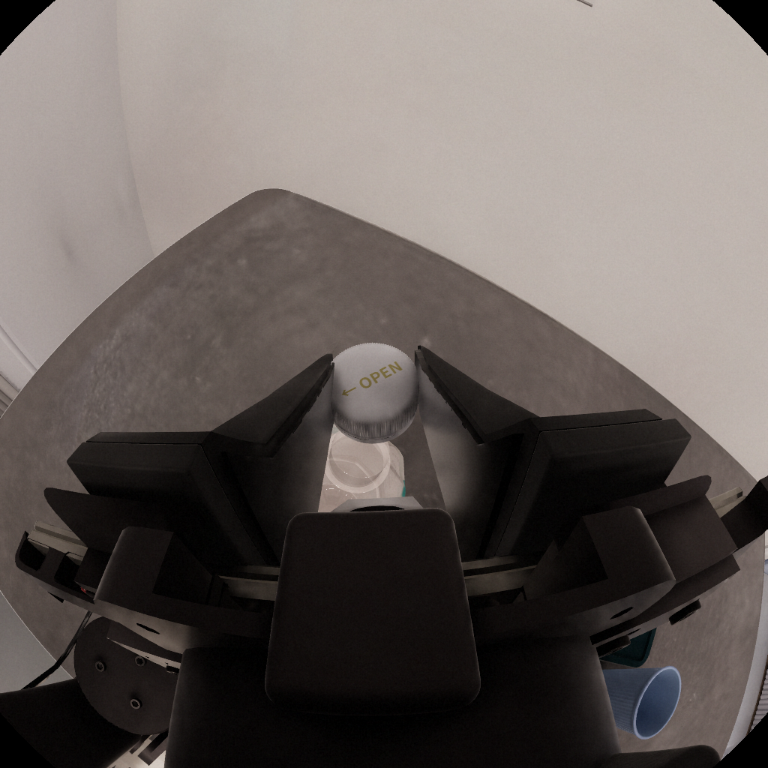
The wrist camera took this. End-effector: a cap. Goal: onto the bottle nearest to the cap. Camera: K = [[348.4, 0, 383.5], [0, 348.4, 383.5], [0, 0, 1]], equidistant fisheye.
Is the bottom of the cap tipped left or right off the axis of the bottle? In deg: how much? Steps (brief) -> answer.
Bottom at [373, 403]
10 mm back along its center line: [371, 387]
If it were straight, that would be at [378, 389]
The difference has a component of 6.9 px left
At about 3.17 px/mm, that's 6.9 / 3.17 = 2.2 mm
Its upper end leans asin(2.2 / 10) = 13° that way, so its bottom points right
Answer: Right, 13 degrees

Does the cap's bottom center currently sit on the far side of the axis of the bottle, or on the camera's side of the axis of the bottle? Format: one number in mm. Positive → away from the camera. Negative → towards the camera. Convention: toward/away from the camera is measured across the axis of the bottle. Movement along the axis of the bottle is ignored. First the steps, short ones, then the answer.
Bottom at [373, 403], bottle at [361, 449]
Gap along the axis ≈ 31.4 mm
Pushed straight on, it lands at [360, 436]
Its miss has a component of 11.2 px away from the camera
Scale that way ≈ 2.22 px/mm
Offset = 11.2 / 2.22 = 5.0 mm
Answer: 5.0

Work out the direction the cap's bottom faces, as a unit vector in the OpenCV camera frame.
[0.02, 0.54, 0.84]

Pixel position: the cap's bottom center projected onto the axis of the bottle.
[374, 418]
